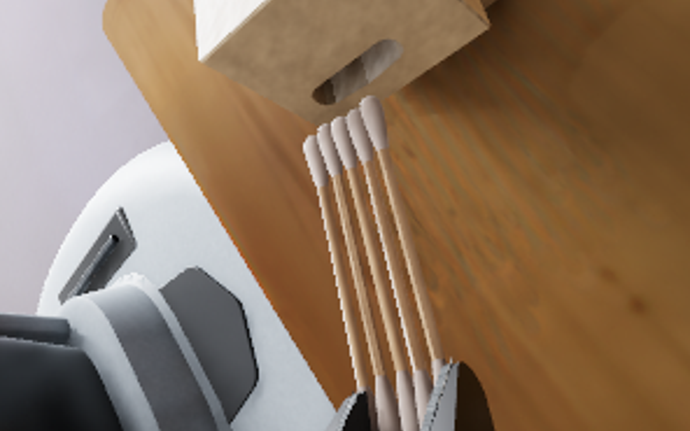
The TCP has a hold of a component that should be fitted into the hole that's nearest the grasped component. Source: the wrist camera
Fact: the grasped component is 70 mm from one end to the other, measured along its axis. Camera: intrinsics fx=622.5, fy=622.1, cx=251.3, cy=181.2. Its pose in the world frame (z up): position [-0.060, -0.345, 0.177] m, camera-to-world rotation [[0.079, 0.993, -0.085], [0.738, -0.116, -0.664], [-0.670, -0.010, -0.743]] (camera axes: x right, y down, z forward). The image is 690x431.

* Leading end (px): (340, 115)
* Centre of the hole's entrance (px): (357, 74)
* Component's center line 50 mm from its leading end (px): (393, 339)
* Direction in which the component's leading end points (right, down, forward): [-0.12, -0.87, 0.48]
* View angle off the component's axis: 57 deg
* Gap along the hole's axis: 13 mm
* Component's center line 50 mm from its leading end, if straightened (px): (391, 333)
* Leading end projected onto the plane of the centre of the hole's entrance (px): (331, 73)

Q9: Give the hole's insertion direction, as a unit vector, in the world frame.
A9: [-0.88, -0.34, -0.34]

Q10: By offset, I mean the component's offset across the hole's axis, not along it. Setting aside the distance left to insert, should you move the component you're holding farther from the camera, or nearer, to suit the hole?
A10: Farther

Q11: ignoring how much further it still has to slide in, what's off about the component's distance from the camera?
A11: it's too close

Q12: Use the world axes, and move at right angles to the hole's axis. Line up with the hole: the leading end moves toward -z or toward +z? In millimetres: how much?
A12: -z, 5 mm

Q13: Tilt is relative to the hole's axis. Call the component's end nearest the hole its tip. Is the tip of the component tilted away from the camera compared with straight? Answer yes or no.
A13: no

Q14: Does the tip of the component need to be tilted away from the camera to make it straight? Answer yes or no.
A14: yes

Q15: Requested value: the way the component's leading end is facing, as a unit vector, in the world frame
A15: [-0.91, -0.31, -0.27]

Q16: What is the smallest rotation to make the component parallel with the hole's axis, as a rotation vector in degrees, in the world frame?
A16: [1, -4, 2]
